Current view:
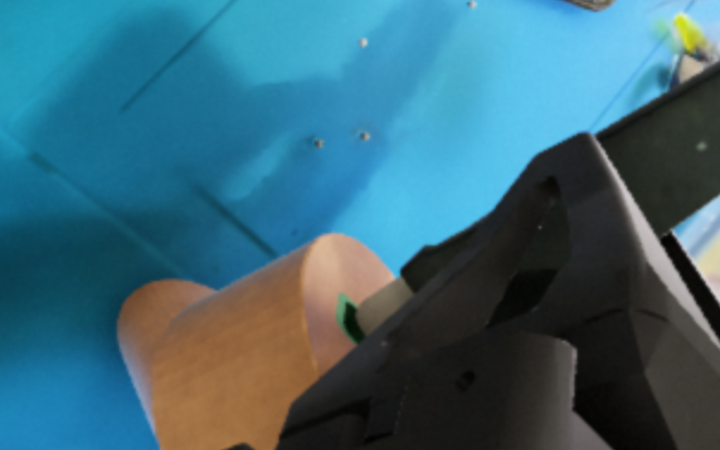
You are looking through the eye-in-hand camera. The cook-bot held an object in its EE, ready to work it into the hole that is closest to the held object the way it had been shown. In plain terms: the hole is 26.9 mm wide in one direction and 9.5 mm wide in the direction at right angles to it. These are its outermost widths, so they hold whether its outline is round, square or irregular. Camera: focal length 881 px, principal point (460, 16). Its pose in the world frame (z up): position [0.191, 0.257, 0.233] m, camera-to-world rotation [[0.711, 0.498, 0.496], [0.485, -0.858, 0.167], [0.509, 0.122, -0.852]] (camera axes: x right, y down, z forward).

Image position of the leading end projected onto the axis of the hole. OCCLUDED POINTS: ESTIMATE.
(388, 341)
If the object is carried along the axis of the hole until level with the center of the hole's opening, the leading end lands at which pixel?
(364, 354)
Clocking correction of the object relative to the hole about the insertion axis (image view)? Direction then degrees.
CCW 22.2 deg
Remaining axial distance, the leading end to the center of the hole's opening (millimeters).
3.1 mm
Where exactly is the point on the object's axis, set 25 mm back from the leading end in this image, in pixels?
(463, 291)
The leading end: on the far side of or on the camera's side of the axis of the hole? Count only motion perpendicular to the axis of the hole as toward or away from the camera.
camera's side
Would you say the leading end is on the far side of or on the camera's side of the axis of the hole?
camera's side
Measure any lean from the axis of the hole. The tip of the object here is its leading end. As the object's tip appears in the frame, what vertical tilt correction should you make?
Tip tilted up
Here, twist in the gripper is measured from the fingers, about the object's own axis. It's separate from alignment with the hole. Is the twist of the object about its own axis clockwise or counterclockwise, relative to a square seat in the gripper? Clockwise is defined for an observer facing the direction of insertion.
clockwise
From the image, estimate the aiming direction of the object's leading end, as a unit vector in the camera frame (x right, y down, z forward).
[-0.80, 0.57, 0.19]
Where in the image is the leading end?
(375, 348)
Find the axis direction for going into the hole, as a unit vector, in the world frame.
[-0.25, -0.79, -0.55]
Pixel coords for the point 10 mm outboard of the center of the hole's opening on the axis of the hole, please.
(413, 329)
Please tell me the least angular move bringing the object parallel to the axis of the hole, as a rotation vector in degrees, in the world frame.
[4, 1, -4]
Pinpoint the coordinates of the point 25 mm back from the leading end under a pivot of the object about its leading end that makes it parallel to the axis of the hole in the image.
(469, 302)
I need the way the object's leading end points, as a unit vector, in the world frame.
[-0.19, -0.85, -0.50]
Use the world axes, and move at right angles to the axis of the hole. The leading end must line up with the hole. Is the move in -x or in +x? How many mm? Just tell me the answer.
5.8 mm +x
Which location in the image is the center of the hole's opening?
(377, 346)
